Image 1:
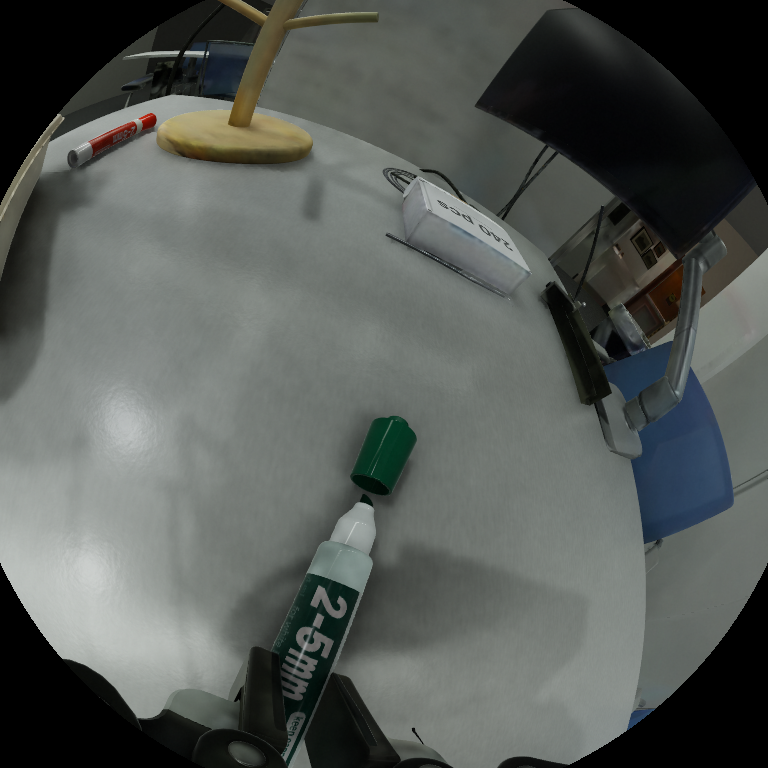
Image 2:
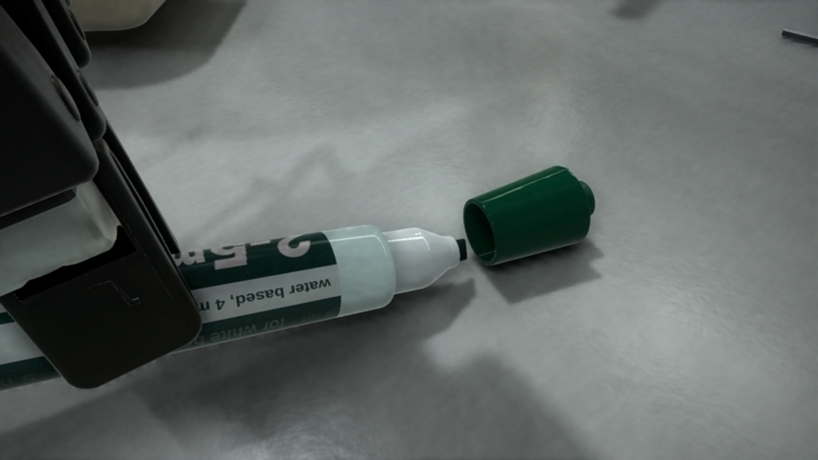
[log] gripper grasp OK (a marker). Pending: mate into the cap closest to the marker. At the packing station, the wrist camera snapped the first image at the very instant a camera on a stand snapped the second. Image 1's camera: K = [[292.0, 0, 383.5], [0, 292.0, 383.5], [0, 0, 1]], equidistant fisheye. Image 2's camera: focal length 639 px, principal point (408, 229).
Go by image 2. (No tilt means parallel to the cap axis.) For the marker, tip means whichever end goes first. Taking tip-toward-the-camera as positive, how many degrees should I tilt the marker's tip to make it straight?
6 degrees
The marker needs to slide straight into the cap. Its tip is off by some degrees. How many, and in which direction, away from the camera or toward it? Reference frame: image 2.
6 degrees, away from the camera.
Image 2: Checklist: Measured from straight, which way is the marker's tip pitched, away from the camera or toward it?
The tip is pitched 6° away from the camera.
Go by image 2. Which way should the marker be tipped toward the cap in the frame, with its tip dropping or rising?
rising
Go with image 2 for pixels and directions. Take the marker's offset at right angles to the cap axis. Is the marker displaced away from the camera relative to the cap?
Yes
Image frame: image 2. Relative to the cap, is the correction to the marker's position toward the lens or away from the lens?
Toward the lens
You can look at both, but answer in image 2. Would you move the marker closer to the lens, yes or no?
Yes
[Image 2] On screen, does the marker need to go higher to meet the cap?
Yes
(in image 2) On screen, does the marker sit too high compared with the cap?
No
